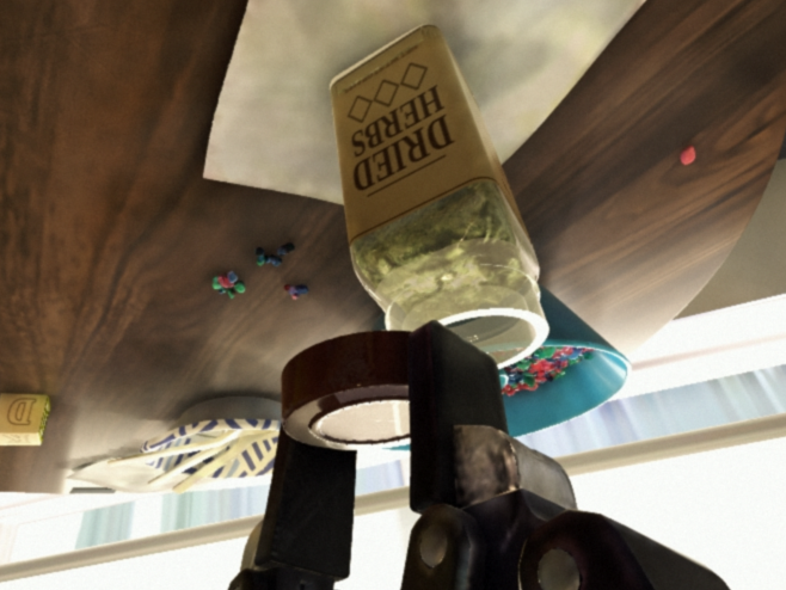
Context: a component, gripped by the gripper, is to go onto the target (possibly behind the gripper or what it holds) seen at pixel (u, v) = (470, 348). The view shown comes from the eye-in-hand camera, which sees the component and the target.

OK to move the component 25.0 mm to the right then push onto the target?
Yes. It's already straight, so go ahead.
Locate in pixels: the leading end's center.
(372, 374)
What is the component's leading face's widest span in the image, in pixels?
182
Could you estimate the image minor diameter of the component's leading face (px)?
77
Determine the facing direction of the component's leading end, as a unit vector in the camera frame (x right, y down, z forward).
[-0.09, -0.82, 0.56]
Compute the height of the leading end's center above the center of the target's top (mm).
2.0
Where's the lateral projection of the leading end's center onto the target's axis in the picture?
(472, 355)
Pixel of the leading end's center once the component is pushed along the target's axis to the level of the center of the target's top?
(371, 366)
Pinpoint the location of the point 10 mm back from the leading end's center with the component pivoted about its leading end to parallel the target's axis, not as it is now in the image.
(378, 413)
